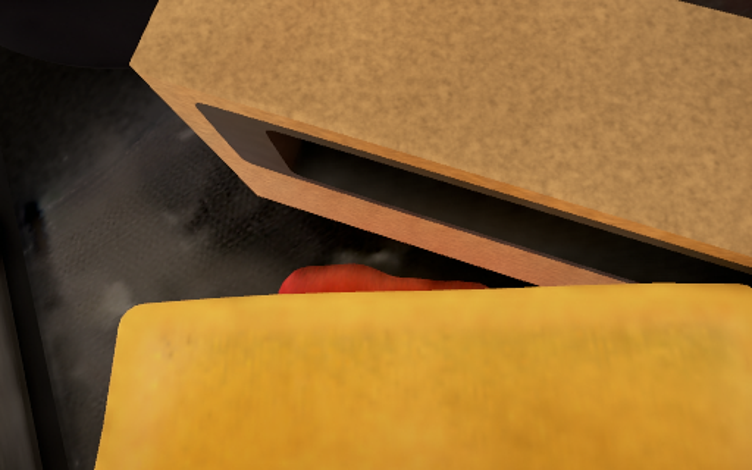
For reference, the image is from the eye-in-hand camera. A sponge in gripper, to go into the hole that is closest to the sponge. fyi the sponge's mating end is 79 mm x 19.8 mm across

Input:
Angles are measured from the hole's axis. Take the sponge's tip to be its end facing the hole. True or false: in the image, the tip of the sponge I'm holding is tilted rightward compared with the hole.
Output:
False
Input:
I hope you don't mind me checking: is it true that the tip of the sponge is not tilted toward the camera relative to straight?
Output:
Yes
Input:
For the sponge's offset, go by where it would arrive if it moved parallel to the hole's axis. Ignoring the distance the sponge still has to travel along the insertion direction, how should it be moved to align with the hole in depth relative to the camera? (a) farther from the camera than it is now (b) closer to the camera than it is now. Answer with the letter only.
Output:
a
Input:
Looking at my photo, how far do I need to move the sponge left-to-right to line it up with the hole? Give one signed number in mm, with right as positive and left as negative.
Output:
+12 mm
